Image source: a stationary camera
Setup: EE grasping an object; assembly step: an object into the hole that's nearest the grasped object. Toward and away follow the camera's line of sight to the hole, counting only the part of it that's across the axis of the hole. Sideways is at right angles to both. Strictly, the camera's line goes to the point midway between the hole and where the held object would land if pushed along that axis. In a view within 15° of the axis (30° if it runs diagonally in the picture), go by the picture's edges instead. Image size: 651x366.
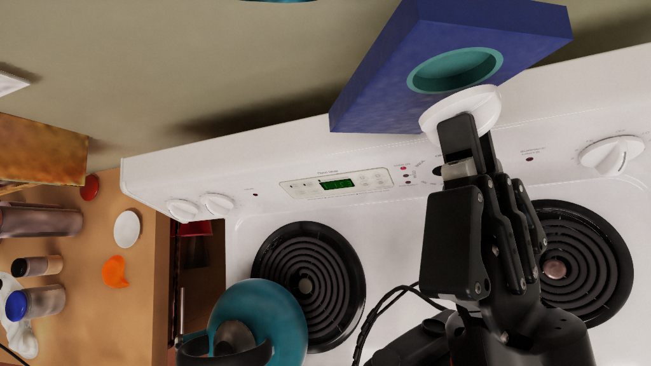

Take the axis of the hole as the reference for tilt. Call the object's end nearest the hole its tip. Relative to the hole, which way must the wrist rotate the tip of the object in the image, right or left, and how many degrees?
Right, 13 degrees
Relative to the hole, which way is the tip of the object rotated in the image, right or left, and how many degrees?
Left, 13 degrees
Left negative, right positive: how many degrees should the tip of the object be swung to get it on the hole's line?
13°
